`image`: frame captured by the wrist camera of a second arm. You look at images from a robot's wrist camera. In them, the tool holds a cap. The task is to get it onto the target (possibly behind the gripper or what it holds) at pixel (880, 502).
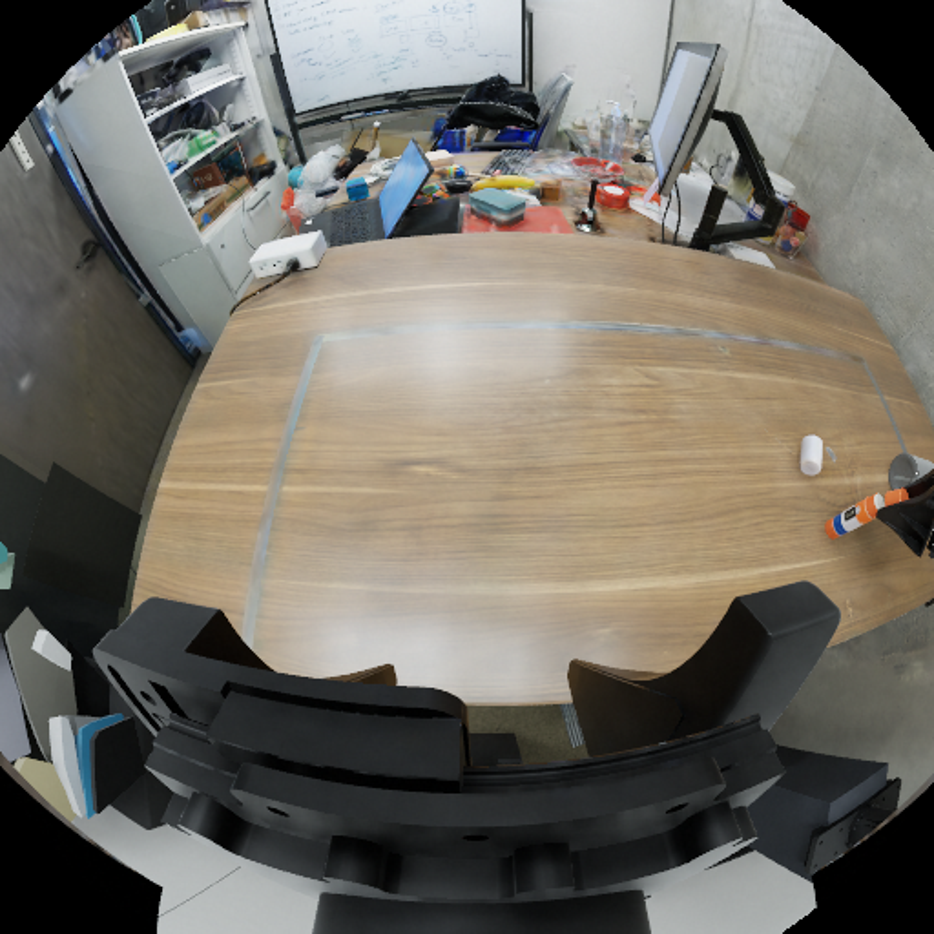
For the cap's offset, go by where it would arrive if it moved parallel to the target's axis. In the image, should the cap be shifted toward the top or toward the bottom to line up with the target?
Toward the top
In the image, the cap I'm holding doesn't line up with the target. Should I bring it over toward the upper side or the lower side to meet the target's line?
upper
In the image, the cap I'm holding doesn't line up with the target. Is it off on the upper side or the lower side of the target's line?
lower
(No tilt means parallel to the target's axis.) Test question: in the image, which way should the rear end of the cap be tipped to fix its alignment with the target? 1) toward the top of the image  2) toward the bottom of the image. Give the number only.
1
